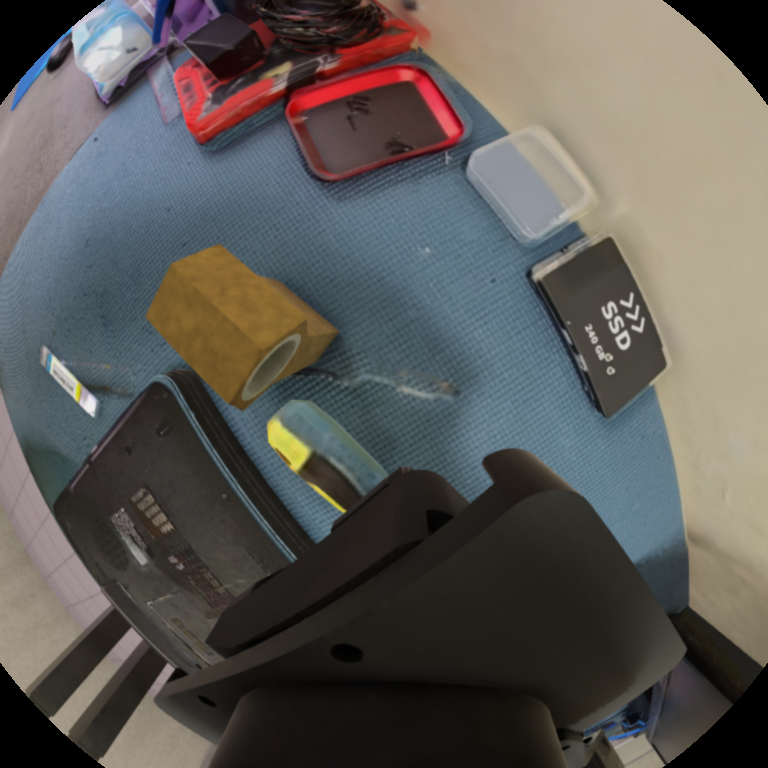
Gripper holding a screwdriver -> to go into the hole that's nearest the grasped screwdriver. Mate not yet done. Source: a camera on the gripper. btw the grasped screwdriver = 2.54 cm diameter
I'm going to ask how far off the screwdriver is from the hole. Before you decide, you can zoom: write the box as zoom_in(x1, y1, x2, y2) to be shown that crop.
zoom_in(150, 270, 400, 520)
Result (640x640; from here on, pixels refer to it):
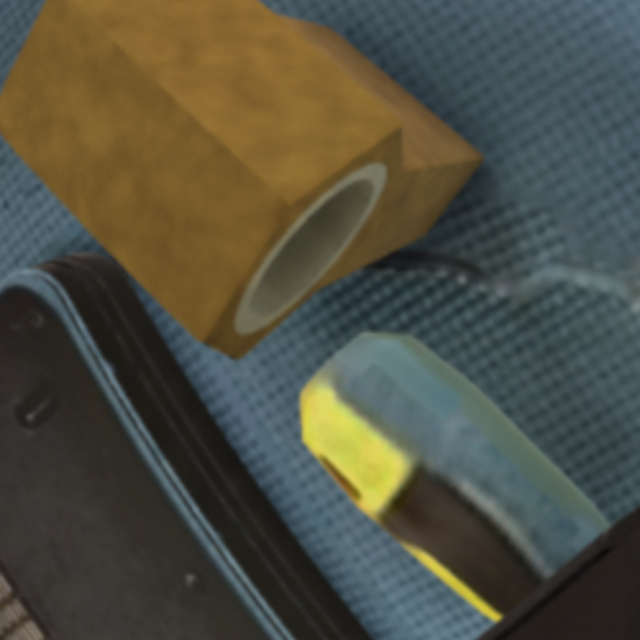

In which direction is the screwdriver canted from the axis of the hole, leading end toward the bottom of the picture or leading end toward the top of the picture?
Up

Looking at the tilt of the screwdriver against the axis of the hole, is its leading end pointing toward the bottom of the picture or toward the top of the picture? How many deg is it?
4° up

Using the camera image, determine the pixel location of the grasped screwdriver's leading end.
(327,360)

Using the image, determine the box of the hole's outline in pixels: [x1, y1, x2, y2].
[248, 178, 373, 319]

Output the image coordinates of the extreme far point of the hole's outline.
(325,266)

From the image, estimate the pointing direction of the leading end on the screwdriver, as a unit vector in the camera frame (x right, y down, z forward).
[-0.72, -0.69, -0.04]

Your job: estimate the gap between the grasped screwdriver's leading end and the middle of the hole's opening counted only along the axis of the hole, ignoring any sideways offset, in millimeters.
11.7

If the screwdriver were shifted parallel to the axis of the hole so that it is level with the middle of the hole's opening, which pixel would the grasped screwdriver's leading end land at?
(270,308)
